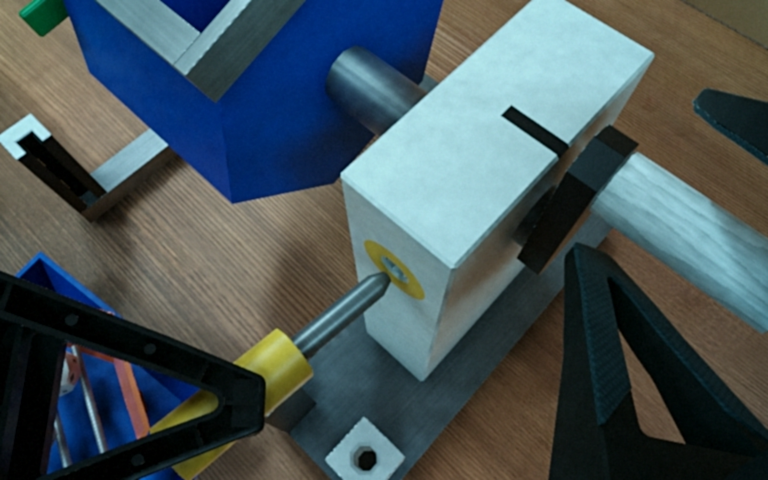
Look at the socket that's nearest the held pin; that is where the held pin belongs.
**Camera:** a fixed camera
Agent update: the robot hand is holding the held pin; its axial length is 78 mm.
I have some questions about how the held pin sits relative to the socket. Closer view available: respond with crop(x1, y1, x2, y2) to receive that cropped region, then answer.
crop(310, 250, 440, 380)
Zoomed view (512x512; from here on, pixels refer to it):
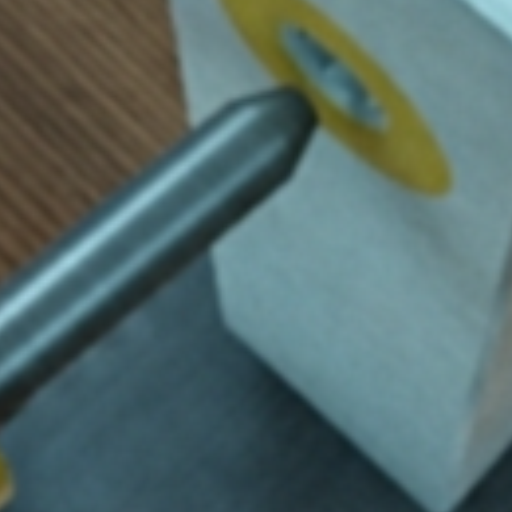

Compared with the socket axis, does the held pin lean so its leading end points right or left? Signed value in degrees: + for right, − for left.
6

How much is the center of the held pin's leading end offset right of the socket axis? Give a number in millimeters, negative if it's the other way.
0

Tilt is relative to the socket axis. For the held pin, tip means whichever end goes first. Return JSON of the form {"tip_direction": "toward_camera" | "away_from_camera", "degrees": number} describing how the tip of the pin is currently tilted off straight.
{"tip_direction": "away_from_camera", "degrees": 5}

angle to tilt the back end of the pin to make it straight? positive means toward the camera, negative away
-5°

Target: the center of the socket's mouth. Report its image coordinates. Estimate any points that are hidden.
(329, 78)

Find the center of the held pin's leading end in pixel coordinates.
(304, 103)

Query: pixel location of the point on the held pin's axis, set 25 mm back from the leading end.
(61, 303)

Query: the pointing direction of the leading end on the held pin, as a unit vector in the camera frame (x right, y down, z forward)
[0.73, -0.58, 0.36]

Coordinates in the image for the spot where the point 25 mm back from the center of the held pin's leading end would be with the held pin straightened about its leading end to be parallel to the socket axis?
(84, 334)

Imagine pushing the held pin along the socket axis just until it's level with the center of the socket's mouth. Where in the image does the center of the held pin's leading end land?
(328, 78)
